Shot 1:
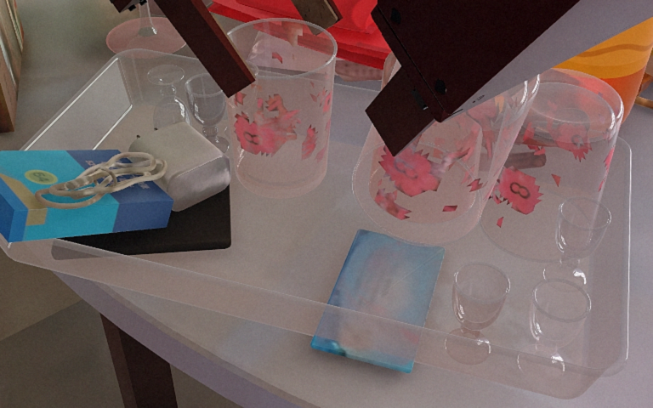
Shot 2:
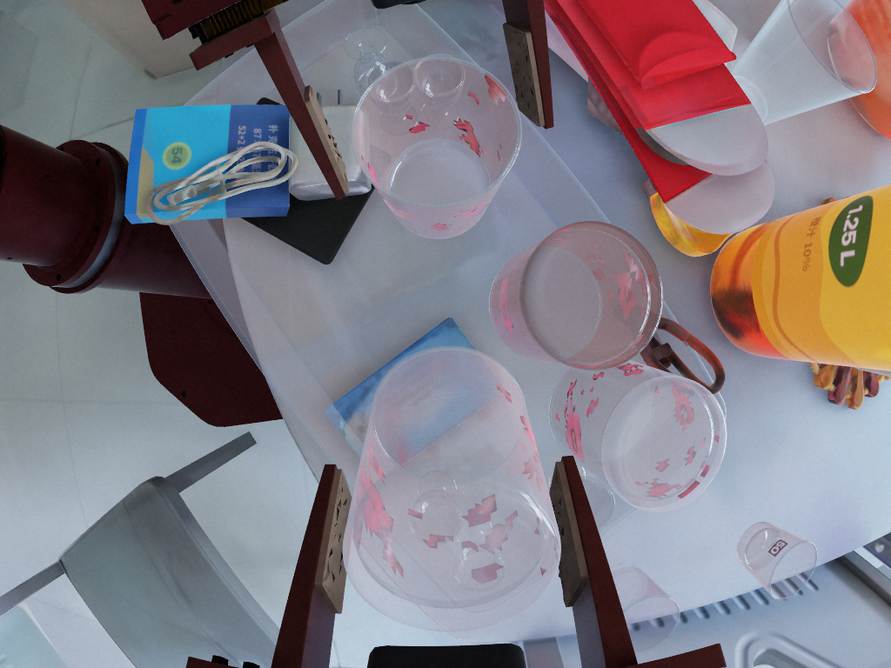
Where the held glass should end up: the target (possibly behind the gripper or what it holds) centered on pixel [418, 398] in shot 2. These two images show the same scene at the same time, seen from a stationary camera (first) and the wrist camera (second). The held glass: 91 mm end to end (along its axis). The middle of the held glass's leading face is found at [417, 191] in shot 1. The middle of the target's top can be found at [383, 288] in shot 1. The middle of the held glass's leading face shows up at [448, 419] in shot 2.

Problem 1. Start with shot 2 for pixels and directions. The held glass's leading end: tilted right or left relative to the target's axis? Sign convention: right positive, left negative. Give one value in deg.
0
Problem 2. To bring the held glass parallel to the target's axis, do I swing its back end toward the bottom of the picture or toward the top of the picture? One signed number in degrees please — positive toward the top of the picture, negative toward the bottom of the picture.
15
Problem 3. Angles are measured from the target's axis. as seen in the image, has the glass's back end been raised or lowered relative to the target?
it's been lowered.
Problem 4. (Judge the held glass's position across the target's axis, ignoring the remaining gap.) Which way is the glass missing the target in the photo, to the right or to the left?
It's missing it to the right.
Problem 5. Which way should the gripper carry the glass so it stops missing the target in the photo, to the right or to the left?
It should carry it to the left.
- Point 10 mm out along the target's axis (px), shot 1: [385, 275]
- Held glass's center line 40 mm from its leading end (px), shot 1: [439, 138]
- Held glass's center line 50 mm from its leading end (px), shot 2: [450, 485]
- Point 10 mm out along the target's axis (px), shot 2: [417, 401]
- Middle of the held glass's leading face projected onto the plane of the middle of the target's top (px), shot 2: [447, 397]
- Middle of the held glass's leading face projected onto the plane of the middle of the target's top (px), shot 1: [406, 275]
